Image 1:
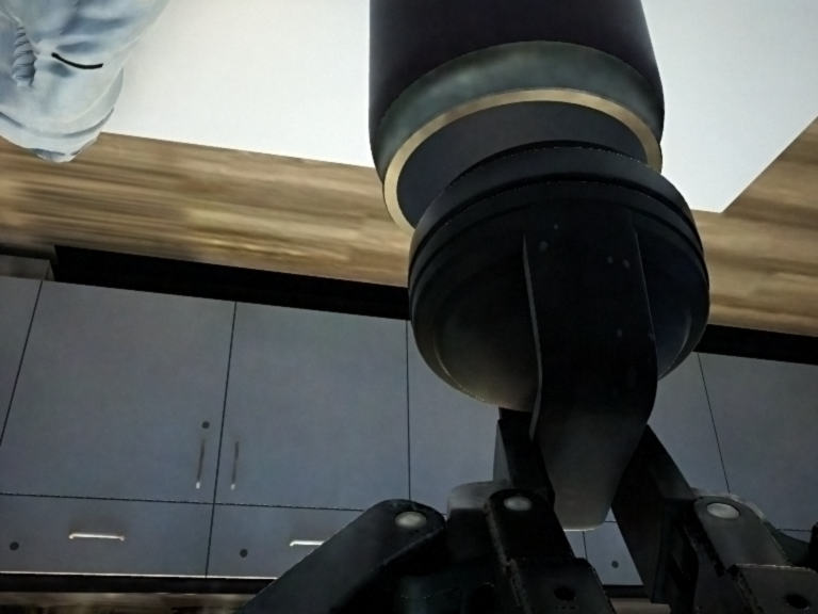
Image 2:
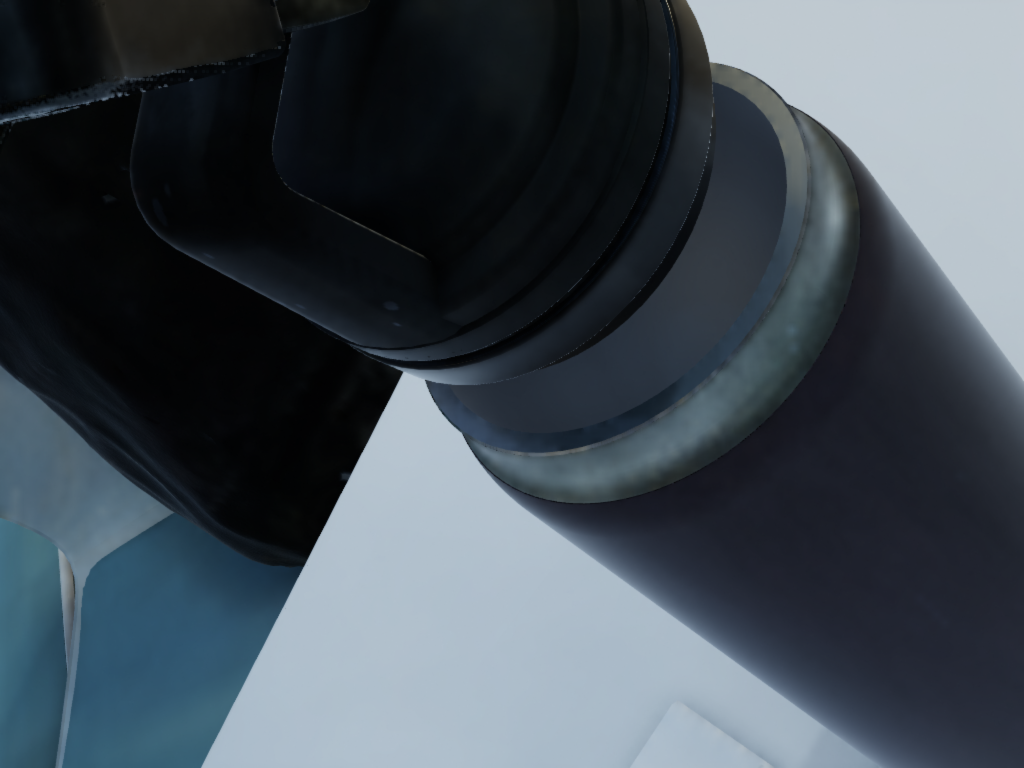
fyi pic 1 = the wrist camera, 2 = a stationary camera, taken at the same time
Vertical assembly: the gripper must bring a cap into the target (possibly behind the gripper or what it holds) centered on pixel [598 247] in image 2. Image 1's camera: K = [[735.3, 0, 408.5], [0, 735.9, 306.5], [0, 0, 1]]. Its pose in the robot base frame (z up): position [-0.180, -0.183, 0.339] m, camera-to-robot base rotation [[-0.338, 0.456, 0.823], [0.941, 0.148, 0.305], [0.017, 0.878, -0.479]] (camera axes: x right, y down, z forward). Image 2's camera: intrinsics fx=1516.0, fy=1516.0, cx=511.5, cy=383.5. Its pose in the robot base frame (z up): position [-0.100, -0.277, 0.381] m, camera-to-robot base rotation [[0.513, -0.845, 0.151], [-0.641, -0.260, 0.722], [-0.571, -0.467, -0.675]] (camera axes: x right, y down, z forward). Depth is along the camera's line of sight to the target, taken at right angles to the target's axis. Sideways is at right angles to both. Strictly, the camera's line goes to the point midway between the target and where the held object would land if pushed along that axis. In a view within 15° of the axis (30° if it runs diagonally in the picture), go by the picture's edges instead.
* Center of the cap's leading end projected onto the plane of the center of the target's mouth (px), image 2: (574, 218)
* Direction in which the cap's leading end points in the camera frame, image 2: [0.57, 0.26, 0.78]
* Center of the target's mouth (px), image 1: (520, 189)
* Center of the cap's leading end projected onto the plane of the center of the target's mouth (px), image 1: (541, 203)
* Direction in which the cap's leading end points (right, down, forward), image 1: [0.04, -0.75, 0.66]
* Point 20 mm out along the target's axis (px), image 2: (532, 181)
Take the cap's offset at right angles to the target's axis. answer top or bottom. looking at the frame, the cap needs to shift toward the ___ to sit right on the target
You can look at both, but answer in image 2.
bottom
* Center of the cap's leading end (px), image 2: (531, 175)
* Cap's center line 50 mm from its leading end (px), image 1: (564, 387)
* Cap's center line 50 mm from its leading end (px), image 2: (333, 47)
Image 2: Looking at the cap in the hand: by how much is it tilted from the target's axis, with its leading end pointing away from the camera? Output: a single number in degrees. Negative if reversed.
11
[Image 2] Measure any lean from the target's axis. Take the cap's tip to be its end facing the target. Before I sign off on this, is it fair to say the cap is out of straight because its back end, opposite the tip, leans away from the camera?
No
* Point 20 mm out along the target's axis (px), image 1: (526, 249)
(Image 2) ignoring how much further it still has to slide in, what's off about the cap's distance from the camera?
it's too far
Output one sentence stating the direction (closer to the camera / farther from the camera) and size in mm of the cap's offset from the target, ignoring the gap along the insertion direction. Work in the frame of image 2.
The cap is 9.8 mm farther from the camera.
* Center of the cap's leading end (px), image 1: (546, 242)
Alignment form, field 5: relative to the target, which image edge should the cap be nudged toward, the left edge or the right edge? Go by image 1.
Left edge
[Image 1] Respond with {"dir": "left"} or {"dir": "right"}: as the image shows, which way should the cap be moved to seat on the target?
{"dir": "left"}
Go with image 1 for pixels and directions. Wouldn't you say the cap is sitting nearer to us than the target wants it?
No
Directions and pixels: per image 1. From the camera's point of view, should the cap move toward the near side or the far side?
Toward the near side.
